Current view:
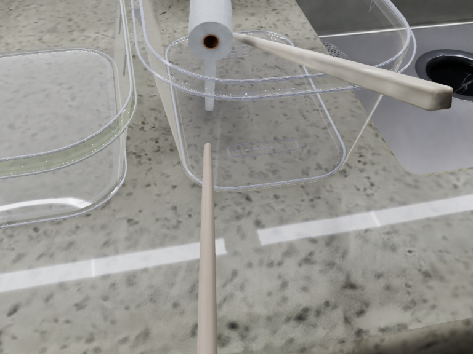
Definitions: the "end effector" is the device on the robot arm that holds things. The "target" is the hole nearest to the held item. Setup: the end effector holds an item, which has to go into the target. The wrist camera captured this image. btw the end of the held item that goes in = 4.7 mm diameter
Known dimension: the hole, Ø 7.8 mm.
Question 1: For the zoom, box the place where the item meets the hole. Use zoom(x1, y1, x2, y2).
zoom(100, 0, 310, 210)
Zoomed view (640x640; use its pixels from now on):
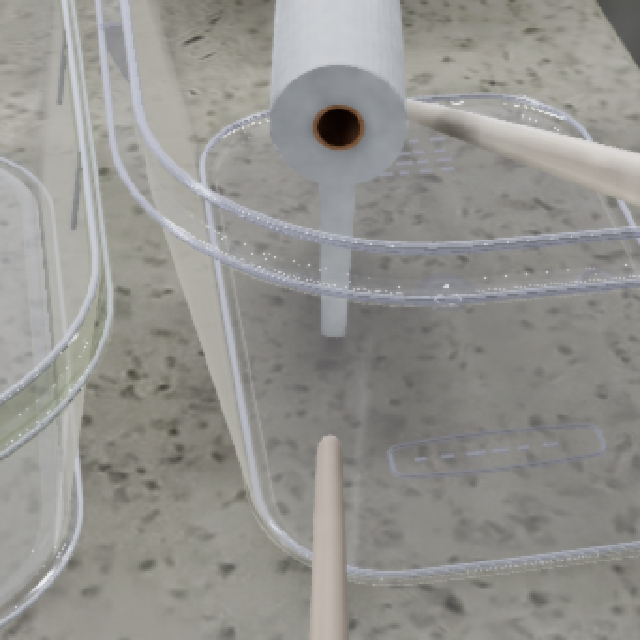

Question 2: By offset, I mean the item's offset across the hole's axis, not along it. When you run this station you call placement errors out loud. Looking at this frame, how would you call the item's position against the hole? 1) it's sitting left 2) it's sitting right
1

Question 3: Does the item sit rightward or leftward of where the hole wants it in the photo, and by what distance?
Leftward, 1.6 mm

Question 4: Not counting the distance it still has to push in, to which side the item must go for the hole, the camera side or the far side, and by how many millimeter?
To the far side, 2.2 mm.

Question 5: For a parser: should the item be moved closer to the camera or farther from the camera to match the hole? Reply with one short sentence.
It should be moved farther from the camera.

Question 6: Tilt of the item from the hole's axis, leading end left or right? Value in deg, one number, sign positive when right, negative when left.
0
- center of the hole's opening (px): (339,127)
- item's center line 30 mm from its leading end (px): (329,601)
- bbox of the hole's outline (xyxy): [317, 108, 360, 146]
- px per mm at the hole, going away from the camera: 4.9
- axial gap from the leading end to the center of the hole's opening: 84.8 mm
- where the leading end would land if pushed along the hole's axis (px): (329,116)
